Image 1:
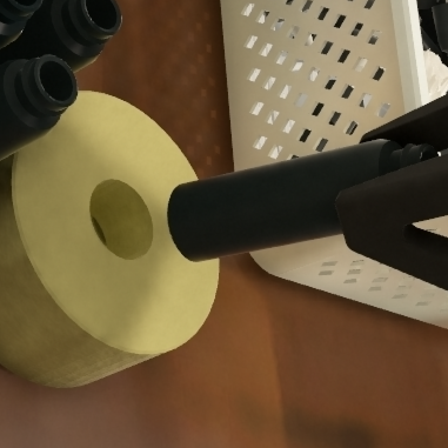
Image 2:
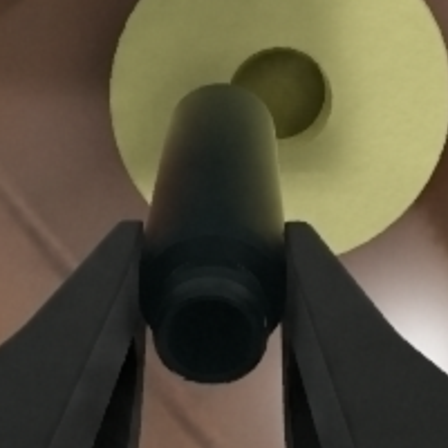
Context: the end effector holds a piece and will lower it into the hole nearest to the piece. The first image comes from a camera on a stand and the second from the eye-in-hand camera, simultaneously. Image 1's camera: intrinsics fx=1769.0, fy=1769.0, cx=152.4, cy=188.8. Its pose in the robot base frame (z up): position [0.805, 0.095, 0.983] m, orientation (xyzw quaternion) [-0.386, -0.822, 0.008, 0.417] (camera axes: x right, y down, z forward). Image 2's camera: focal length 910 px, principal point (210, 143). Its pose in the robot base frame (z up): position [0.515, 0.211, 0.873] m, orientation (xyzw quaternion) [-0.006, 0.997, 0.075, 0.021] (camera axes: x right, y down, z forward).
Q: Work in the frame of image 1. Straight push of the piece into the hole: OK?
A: Not yet. Swing the piece's tail end 11.1° up in the image and 6.2° closer to the camera, pivoting on its leading end. Move the piece 7.7 mm up in the image and 8.5 mm farther from the camera. Then guide it straight in.
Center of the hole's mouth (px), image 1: (121, 219)
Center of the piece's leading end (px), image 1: (188, 223)
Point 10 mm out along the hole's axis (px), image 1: (149, 205)
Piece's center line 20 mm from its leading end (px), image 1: (260, 208)
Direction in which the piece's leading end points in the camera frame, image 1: [-0.81, 0.18, 0.56]
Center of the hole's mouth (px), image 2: (279, 99)
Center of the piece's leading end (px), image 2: (221, 133)
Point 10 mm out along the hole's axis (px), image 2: (281, 105)
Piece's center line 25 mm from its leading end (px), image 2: (217, 192)
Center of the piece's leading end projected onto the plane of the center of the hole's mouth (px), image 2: (225, 115)
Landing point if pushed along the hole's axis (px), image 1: (114, 257)
